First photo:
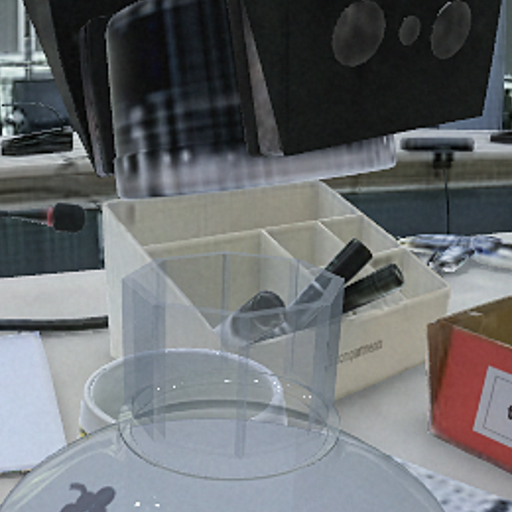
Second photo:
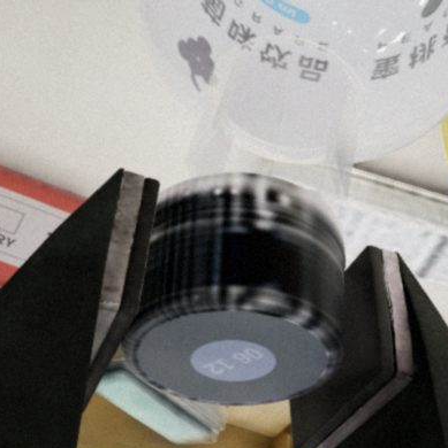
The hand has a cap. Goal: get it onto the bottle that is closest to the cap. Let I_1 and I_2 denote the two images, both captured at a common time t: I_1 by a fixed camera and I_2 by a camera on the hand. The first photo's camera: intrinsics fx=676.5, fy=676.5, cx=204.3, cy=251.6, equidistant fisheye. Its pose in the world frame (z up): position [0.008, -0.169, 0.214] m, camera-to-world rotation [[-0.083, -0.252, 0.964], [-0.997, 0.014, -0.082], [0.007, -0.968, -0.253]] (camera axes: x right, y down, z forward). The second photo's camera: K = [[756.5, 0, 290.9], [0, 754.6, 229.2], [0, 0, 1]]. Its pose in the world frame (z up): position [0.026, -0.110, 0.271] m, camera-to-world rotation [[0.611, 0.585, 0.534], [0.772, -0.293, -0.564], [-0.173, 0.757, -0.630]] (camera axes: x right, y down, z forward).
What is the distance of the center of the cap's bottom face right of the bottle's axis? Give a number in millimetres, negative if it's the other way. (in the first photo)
2.4

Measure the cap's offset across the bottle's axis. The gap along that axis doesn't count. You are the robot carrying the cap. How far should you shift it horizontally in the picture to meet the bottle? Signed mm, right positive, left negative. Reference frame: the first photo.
-2.4 mm

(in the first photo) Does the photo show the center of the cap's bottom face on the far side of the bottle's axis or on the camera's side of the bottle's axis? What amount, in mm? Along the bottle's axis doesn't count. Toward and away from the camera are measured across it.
0.5 mm to the far side

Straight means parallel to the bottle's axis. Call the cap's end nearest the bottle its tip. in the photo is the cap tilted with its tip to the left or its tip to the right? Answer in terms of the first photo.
right

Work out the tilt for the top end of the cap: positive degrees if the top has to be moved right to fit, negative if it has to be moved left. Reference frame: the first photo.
+8°

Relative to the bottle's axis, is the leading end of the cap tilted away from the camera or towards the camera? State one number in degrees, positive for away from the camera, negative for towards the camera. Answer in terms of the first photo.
-6

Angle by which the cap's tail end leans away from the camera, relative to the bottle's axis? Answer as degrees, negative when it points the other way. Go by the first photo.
6
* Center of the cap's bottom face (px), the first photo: (258, 180)
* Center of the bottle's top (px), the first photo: (235, 278)
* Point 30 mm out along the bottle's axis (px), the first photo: (239, 17)
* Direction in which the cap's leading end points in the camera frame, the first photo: [0.13, 0.98, 0.13]
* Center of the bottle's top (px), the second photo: (264, 181)
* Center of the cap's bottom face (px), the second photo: (238, 241)
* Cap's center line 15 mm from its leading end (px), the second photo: (234, 327)
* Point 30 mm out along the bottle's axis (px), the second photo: (220, 342)
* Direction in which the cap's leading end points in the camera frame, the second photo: [-0.01, -0.78, 0.62]
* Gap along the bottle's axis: 11.5 mm
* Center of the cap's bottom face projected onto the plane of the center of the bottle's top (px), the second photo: (254, 187)
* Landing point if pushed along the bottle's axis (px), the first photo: (255, 277)

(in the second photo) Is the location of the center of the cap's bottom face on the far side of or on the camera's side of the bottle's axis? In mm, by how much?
1.9 mm to the far side
